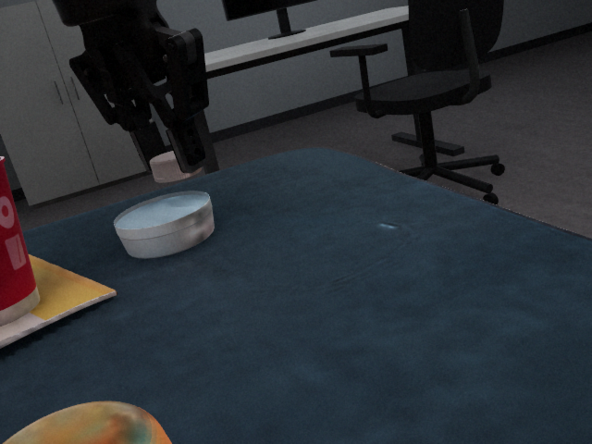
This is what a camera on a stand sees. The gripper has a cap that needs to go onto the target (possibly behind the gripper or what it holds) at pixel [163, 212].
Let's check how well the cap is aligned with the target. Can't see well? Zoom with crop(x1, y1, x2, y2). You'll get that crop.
crop(60, 40, 310, 290)
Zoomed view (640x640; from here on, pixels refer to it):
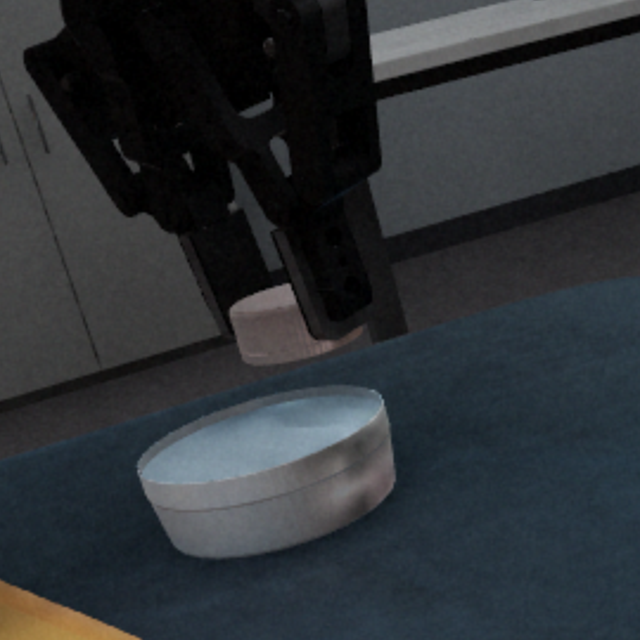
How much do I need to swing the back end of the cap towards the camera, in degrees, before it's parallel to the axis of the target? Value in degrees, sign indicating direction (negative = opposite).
0.9
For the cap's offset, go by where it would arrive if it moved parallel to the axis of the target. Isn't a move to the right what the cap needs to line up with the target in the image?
No
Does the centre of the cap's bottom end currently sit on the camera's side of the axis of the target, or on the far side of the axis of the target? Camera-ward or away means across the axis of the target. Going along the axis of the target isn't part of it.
far side
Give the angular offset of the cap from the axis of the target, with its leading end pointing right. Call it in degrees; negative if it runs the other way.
-0.5
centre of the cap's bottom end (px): (303, 344)
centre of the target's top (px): (264, 441)
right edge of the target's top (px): (383, 407)
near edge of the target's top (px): (272, 478)
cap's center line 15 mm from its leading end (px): (290, 300)
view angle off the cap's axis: 77.2 deg
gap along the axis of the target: 23.8 mm
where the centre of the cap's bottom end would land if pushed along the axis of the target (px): (323, 413)
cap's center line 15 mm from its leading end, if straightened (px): (290, 300)
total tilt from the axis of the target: 1.1 deg
